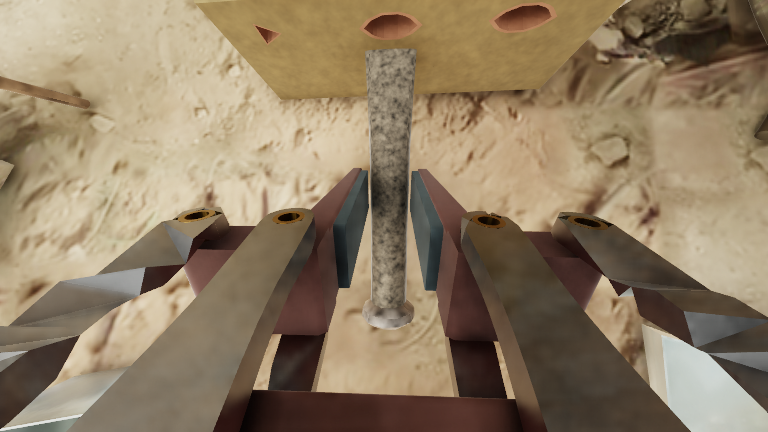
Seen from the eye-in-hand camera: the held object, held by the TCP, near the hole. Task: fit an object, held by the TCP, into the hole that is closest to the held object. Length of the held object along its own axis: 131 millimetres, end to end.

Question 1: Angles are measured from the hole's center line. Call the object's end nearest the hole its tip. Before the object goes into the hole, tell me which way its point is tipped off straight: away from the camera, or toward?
Toward
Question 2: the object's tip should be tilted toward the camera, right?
no
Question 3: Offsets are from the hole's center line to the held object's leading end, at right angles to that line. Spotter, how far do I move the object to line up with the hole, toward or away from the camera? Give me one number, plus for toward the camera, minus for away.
-4.0 mm
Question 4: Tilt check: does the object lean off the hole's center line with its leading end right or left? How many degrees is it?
1° right
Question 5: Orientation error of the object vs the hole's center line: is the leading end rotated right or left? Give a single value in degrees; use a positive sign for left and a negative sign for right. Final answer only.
-1
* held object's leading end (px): x=390, y=49
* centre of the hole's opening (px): x=390, y=26
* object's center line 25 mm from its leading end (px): x=390, y=105
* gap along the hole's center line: 15.1 mm
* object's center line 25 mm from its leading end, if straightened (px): x=390, y=101
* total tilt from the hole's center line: 9°
